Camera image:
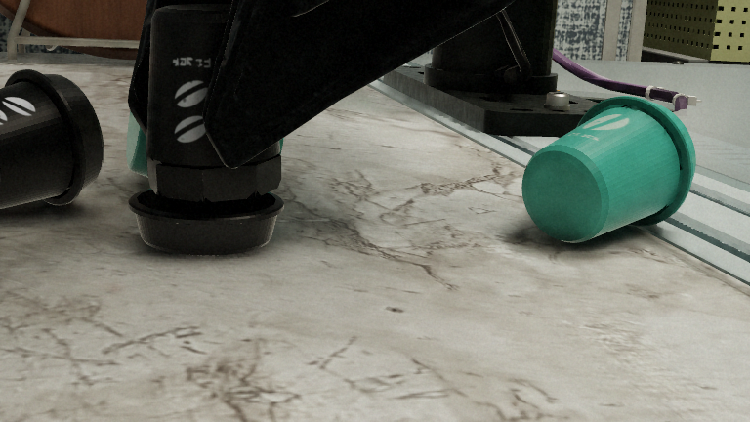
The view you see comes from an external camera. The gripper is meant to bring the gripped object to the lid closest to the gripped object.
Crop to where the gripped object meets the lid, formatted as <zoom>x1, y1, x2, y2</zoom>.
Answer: <zoom>100, 0, 400, 300</zoom>
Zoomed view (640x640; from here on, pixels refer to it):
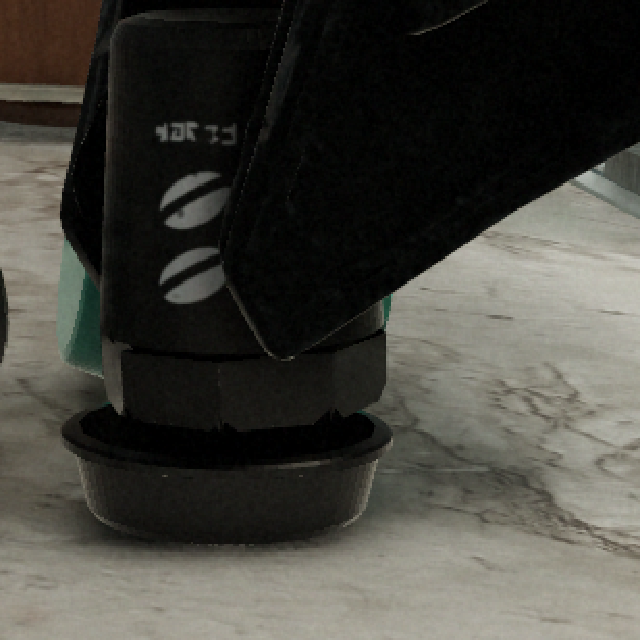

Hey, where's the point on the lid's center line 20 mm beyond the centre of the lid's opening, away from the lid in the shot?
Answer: [231, 246]

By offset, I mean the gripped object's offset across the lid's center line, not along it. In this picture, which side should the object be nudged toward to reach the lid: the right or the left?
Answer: It should be nudged toward the left.

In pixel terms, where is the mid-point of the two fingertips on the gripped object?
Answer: [127, 216]

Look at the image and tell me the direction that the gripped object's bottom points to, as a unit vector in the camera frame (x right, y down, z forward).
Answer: [-0.01, 0.96, 0.27]

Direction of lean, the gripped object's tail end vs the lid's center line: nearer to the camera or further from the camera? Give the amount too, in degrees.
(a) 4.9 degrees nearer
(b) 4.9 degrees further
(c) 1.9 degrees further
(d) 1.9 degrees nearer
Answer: d

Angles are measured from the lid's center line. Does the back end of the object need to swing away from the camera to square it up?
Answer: Yes

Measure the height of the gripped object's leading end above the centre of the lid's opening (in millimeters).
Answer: 3.9 mm

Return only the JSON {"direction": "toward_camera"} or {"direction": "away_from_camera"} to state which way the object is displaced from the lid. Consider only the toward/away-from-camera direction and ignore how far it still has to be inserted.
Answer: {"direction": "toward_camera"}

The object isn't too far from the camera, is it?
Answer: No, it isn't.

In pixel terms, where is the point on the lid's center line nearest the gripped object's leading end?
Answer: [229, 390]

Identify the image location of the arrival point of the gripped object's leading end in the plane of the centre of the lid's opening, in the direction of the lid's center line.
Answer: [244, 429]

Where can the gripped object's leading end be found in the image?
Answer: [245, 395]

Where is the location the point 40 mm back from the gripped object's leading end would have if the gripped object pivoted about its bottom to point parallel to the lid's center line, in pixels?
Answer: [250, 24]

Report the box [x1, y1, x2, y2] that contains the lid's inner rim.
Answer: [79, 393, 373, 460]

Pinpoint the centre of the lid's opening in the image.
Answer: [229, 424]

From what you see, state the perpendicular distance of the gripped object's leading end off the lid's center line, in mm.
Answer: 2.8 mm
